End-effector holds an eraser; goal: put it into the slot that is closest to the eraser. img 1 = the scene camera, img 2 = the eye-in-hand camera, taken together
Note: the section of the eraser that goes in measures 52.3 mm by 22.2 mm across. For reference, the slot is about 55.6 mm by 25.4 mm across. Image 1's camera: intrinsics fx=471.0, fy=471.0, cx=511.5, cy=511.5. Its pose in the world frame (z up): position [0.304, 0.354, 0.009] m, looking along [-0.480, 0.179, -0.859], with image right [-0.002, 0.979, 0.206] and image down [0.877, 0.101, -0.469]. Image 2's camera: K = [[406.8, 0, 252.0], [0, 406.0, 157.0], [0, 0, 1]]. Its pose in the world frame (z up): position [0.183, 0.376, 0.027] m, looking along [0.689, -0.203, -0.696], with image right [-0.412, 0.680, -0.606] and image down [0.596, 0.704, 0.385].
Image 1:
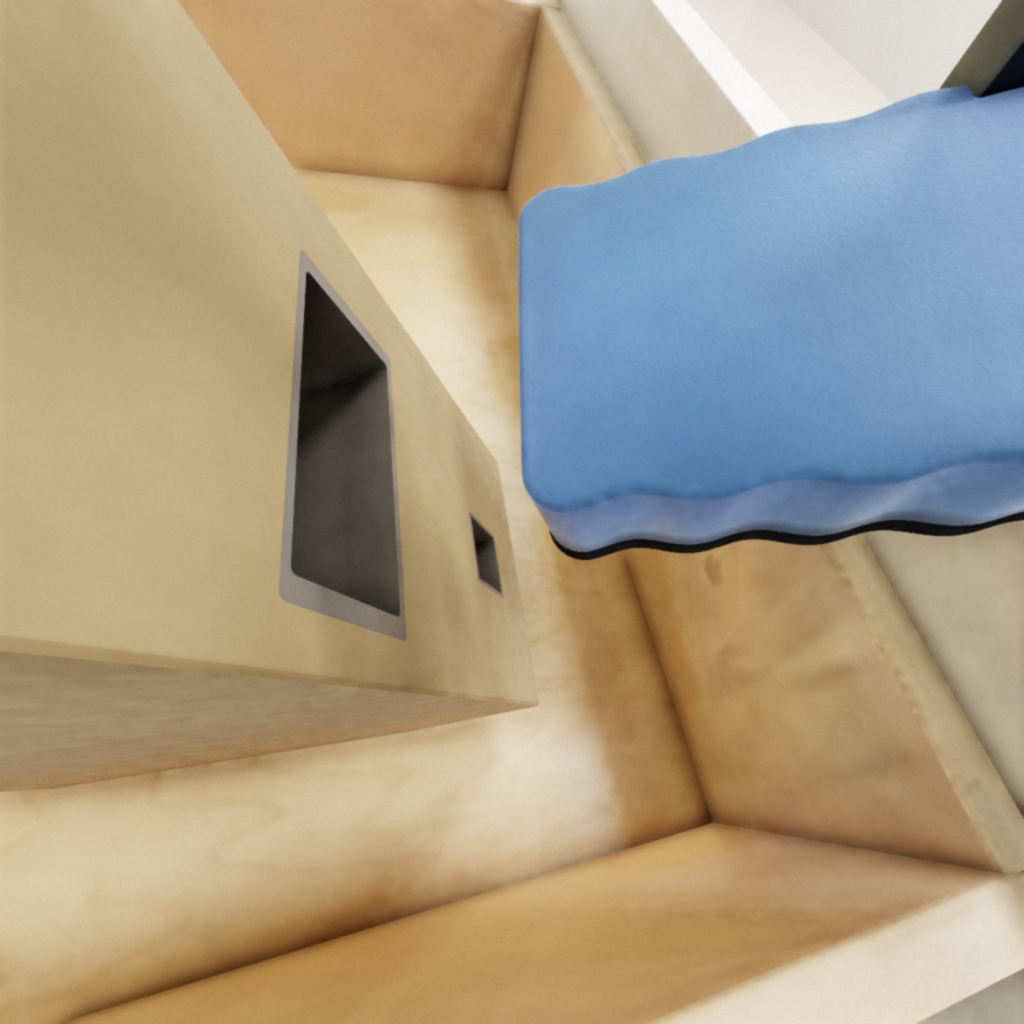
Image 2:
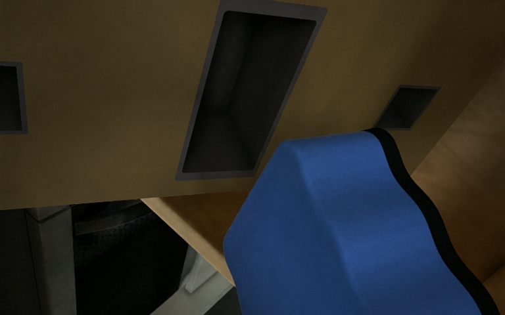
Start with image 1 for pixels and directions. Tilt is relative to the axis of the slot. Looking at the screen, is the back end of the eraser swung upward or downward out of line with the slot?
downward
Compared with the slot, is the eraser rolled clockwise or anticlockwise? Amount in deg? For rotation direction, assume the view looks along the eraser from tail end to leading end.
4 degrees anticlockwise
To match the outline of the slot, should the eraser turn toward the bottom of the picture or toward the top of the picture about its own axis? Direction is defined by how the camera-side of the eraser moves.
up
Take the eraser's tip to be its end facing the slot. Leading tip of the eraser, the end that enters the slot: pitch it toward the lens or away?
Toward the lens
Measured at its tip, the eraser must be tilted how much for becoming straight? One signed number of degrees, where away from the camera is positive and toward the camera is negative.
-5°
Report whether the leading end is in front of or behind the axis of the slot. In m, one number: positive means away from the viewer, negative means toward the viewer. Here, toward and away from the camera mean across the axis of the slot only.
+0.0003
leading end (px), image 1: (531, 380)
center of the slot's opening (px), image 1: (352, 439)
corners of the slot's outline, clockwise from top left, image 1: (306, 267), (386, 365), (400, 617), (289, 576)
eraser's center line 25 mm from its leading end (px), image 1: (704, 353)
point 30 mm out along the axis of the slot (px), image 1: (522, 380)
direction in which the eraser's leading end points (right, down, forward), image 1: [-0.97, 0.09, 0.23]
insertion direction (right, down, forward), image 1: [-0.94, 0.27, 0.21]
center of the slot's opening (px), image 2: (242, 105)
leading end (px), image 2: (286, 188)
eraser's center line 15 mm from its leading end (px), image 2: (311, 246)
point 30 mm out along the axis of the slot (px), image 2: (282, 184)
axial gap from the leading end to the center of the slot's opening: 0.0313 m
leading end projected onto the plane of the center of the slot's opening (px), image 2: (243, 106)
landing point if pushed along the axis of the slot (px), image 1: (354, 442)
